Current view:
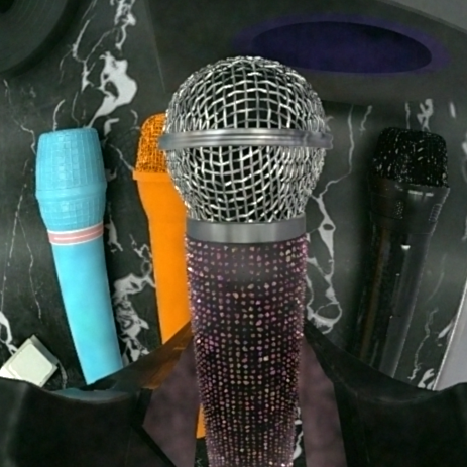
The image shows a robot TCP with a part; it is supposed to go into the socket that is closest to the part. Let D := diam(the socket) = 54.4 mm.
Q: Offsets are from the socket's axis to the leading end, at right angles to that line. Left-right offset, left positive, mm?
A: 28 mm
